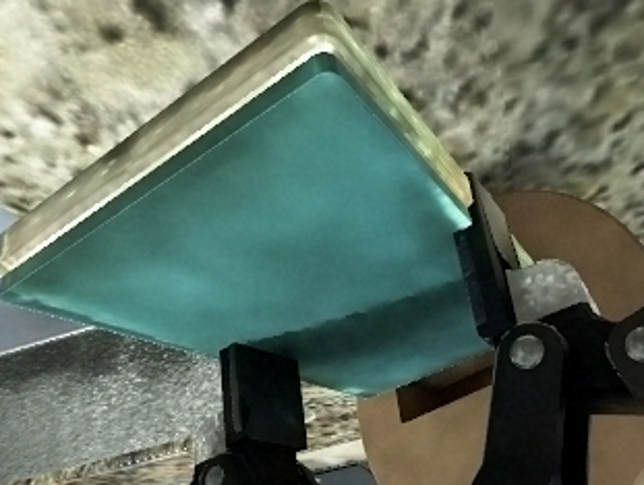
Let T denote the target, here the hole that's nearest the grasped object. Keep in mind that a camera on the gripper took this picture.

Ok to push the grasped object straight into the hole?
Not yet. Tilt the grasped object's tail end 4 deg toward the bottom of the picture and 11 deg further from the camera, pivoting on its leading end. Shift the grasped object 5.4 mm nearer to the camera. Then guide it straight in.
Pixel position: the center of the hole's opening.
(481, 360)
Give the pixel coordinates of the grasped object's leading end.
(454, 346)
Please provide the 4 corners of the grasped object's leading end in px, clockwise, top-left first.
(362, 367), (551, 285), (565, 321), (368, 400)
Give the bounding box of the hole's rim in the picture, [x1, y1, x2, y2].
[394, 288, 592, 422]
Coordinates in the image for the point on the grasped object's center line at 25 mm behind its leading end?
(420, 327)
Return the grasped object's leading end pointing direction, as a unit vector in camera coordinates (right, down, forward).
[0.47, 0.27, 0.84]
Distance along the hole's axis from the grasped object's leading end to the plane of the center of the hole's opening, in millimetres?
9.8 mm
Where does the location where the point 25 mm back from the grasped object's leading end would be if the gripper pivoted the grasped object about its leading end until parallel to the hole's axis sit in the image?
(406, 329)
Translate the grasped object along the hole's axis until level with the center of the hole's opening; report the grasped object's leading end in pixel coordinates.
(471, 352)
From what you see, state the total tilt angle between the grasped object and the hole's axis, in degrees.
12
